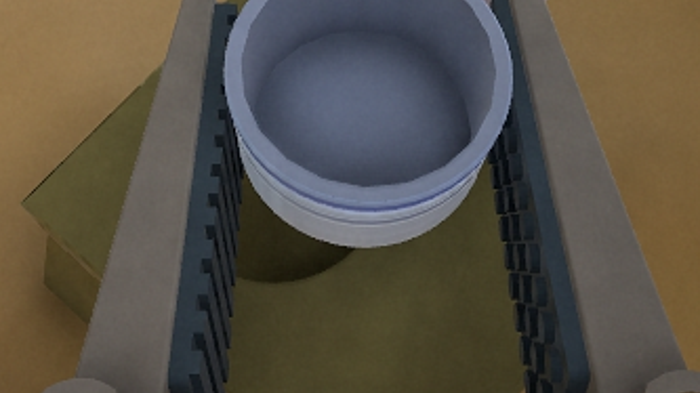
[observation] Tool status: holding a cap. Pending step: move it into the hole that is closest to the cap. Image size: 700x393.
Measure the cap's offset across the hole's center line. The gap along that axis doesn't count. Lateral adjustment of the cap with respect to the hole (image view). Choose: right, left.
Left
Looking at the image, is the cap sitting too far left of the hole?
No
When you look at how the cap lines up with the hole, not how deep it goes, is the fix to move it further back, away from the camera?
Yes
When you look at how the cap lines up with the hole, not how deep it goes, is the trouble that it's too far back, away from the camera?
No
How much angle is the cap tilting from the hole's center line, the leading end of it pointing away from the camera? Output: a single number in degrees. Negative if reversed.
0
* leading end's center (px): [360, 131]
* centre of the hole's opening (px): [274, 171]
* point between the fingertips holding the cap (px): [360, 50]
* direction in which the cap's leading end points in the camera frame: [0.00, 0.46, 0.89]
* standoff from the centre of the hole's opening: 29.7 mm
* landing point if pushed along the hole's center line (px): [350, 198]
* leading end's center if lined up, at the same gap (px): [268, 101]
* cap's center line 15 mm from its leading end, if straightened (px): [367, 86]
